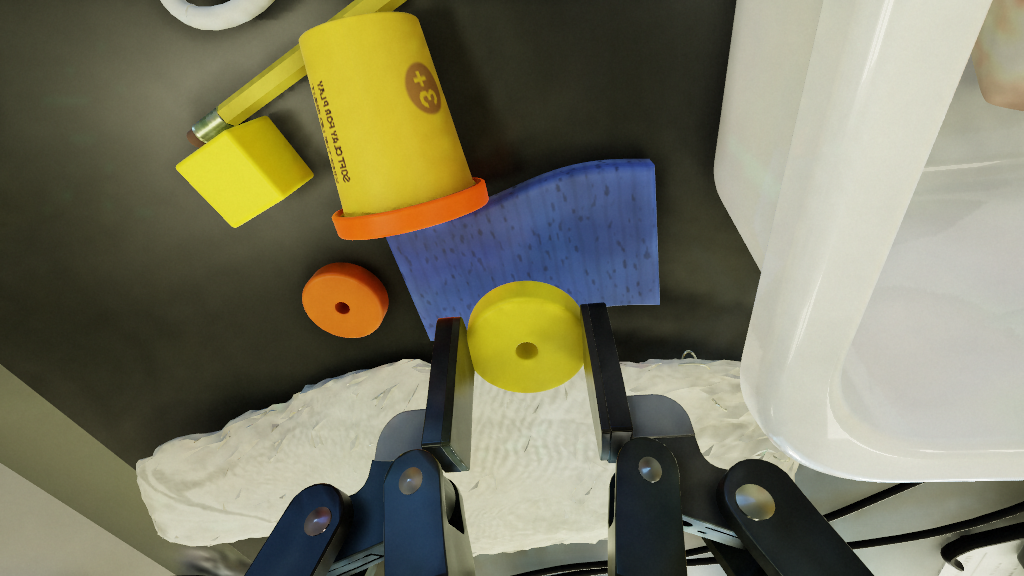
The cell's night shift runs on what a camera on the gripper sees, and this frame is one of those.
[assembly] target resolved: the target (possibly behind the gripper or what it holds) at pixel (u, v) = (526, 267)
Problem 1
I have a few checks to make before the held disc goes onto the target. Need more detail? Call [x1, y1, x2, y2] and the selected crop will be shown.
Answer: [200, 0, 730, 530]
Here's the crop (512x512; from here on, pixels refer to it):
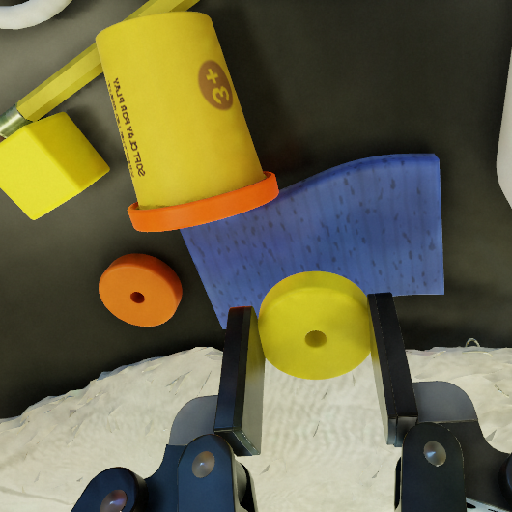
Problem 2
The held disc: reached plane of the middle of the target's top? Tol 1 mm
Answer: no
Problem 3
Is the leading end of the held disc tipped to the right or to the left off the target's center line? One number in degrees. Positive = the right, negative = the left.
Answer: -0.6
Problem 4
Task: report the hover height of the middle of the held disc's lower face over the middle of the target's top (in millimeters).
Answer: 46 mm
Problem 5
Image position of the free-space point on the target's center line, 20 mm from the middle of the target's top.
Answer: (314, 284)
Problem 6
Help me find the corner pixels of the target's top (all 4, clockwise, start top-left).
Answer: (166, 218), (437, 148), (451, 294), (226, 338)
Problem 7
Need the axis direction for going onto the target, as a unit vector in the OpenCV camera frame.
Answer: [0.03, -0.55, 0.84]
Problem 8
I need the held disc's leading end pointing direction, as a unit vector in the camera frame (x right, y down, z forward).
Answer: [0.02, -0.54, 0.84]
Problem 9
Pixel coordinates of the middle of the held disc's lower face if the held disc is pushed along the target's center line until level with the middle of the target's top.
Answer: (316, 248)
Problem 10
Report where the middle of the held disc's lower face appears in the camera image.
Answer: (315, 317)
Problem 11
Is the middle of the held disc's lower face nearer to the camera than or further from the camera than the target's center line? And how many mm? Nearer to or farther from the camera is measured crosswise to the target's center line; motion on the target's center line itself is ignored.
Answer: nearer, 5 mm
